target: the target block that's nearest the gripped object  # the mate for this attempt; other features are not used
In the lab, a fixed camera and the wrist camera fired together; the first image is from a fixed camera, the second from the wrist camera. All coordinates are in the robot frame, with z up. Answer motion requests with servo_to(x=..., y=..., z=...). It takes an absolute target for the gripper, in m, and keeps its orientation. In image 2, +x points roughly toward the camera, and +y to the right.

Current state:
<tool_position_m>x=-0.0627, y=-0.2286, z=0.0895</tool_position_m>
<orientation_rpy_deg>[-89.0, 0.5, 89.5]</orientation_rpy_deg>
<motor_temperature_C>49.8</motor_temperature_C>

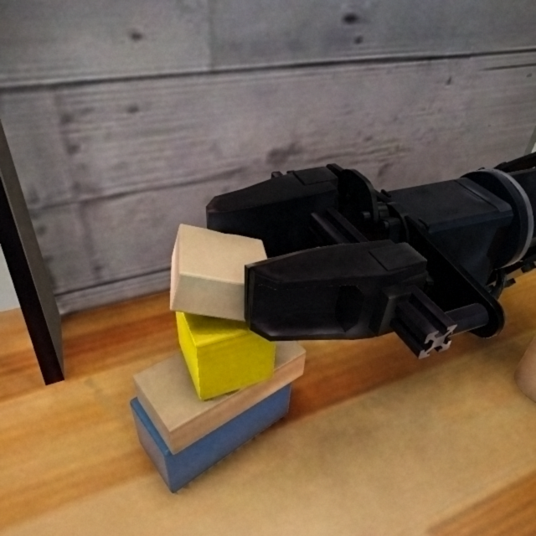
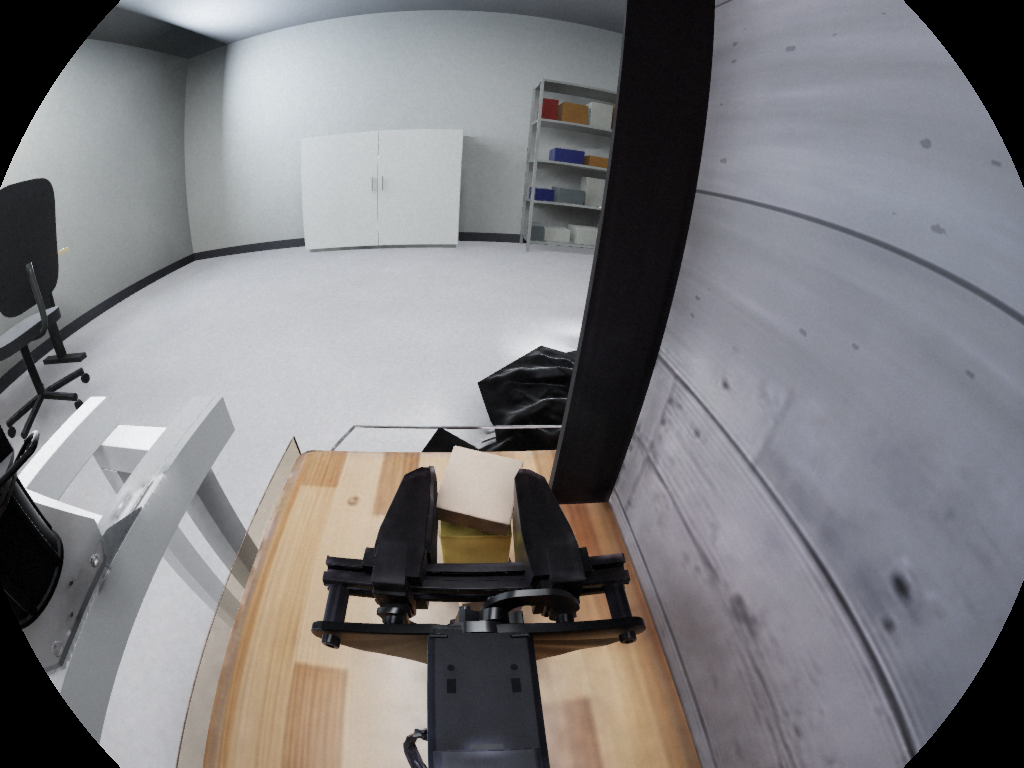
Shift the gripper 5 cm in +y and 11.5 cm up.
servo_to(x=-0.0627, y=-0.1786, z=0.2045)
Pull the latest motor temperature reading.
49.8 C
